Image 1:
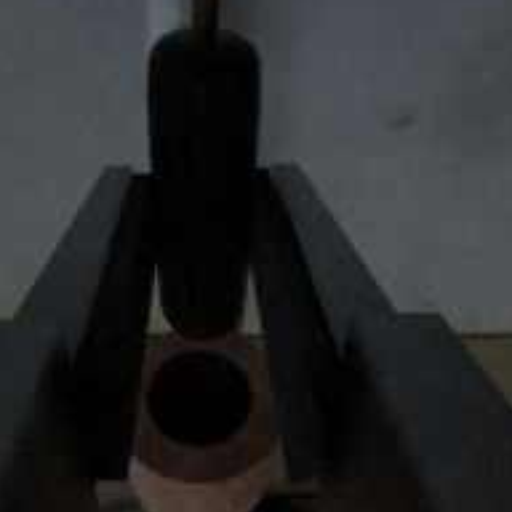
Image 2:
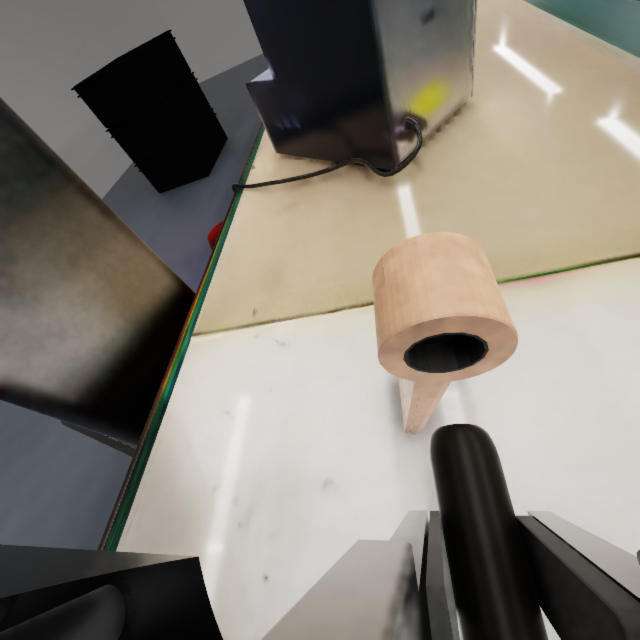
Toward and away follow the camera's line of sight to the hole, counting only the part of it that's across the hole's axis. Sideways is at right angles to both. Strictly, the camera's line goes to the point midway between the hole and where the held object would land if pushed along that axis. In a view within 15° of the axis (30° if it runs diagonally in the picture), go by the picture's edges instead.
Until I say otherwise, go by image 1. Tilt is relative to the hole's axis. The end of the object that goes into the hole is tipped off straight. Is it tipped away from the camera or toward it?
away
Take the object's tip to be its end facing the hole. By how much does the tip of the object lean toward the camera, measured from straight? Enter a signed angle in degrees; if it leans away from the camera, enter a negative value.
-2°
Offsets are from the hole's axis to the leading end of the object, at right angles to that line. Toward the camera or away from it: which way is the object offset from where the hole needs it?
Away
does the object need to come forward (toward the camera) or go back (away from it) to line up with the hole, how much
forward, 7 mm
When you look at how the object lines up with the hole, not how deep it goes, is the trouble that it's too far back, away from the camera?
Yes
